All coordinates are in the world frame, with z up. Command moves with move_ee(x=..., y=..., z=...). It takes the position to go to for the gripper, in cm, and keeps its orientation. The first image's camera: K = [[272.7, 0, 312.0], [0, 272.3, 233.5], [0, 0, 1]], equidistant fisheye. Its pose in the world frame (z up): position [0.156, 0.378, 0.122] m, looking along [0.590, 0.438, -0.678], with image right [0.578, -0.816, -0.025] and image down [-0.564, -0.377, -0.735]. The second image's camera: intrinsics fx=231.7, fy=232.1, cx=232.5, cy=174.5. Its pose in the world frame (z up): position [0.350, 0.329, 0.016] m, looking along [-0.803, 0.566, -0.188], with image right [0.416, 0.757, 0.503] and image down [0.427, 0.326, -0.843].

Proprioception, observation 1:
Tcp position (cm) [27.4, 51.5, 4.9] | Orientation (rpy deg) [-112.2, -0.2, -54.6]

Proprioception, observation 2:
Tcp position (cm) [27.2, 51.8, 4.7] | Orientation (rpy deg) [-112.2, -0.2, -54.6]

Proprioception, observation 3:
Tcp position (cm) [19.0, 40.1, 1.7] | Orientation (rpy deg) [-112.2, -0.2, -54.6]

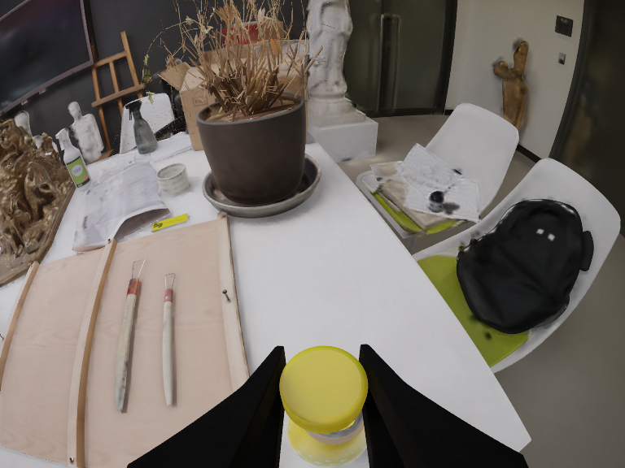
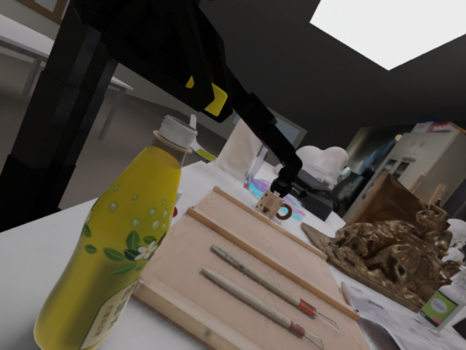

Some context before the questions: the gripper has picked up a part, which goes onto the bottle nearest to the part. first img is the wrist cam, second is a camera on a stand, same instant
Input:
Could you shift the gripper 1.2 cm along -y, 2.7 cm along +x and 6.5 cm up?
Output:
move_ee(x=21.7, y=38.9, z=8.2)
